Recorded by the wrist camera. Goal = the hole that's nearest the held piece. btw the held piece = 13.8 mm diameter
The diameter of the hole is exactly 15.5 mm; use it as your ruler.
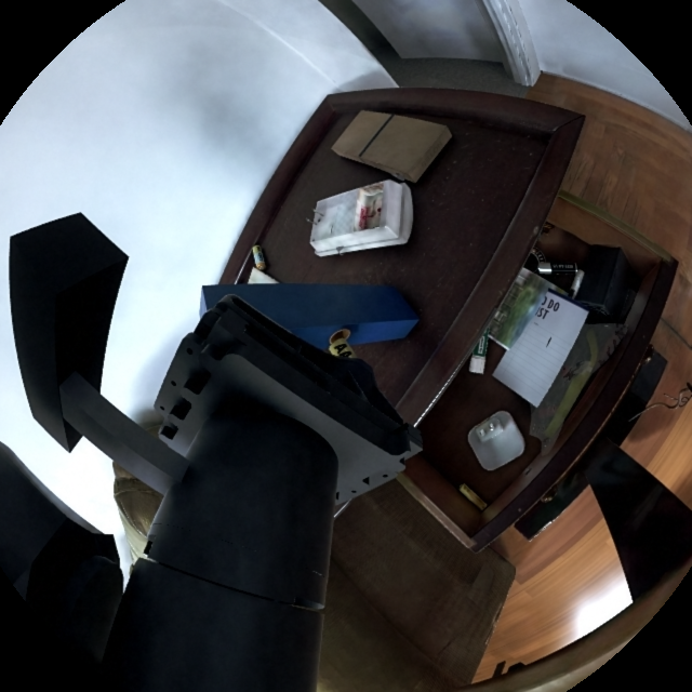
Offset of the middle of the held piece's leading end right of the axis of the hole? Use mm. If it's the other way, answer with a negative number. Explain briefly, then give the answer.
Leading end at x=336, y=343, hole at x=339, y=336
Gap along the axis ≈ 5.8 mm
Pushed straight in, it lands at x=333, y=337
Its miss has a component of 6.0 px left
Scale that way ≈ 1.34 px/mm
Offset = 6.0 / 1.34 = 4.5 mm
Answer: -4.5
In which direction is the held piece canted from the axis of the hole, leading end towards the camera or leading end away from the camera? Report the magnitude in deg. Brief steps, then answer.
Leading end at x=336, y=343
10 mm back along its center line: x=343, y=354
If it were straight, that would be at x=343, y=354
The difference has a component of 0.8 px away from the camera
At about 0.61 px/mm, that's 0.8 / 0.61 = 1.3 mm
Its tail end leans asin(1.3 / 10) = 7° that way, so its leading end points towards the camera
Answer: 7 deg towards
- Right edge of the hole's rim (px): x=348, y=331
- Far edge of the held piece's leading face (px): x=338, y=346
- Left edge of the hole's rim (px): x=330, y=342
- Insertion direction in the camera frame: [-0.45, -0.76, 0.46]
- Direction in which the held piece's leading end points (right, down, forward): [-0.52, -0.78, 0.33]
